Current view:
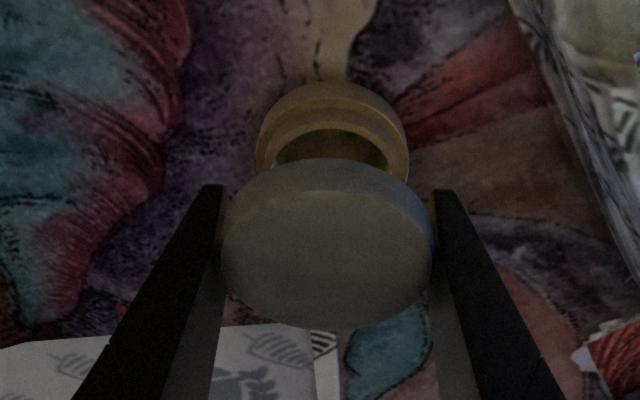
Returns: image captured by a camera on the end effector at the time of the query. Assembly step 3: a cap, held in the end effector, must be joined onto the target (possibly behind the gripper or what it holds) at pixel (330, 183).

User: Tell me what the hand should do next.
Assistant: Swing the cap's tail end 8° toward the viewer, pivoting on its leading end. Move the cap 7 mm away from the viewer. Then guide it straight on.

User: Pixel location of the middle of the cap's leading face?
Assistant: (327, 237)

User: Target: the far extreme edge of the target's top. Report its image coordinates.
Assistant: (328, 239)

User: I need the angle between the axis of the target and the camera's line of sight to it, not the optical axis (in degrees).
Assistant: 33

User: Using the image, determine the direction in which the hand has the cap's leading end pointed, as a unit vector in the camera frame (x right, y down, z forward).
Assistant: [0.04, -0.67, 0.74]

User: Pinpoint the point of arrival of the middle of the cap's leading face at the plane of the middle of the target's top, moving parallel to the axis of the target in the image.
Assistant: (330, 159)
